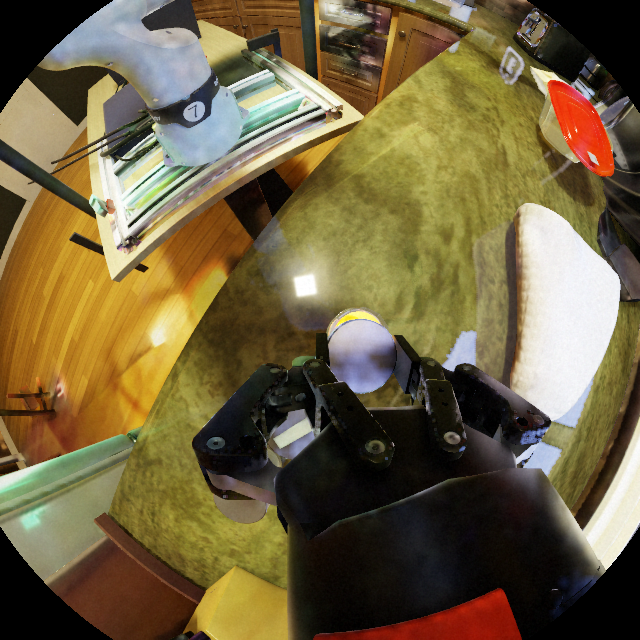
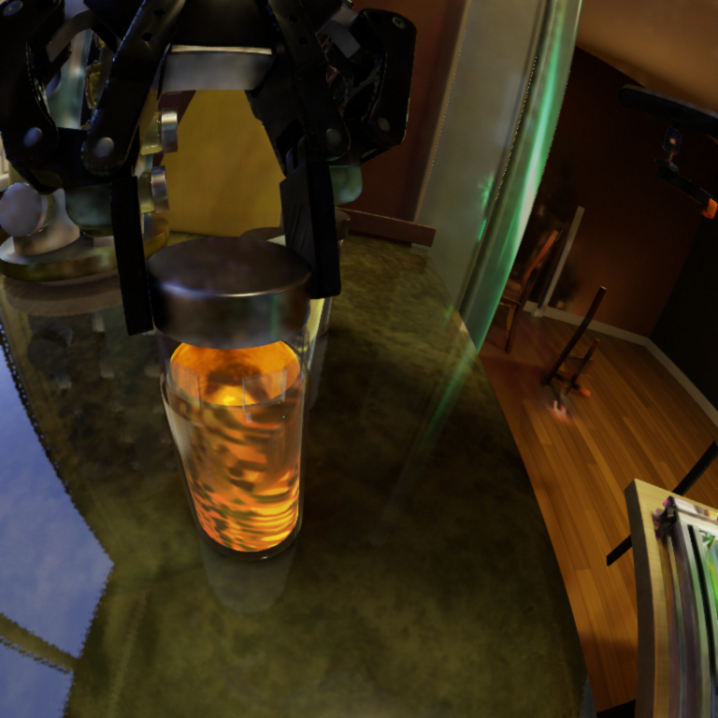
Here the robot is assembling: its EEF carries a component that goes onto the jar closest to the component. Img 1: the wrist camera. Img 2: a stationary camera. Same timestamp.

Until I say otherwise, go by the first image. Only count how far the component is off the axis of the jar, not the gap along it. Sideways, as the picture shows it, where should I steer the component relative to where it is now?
Further right

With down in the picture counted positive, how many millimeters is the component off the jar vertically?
11 mm
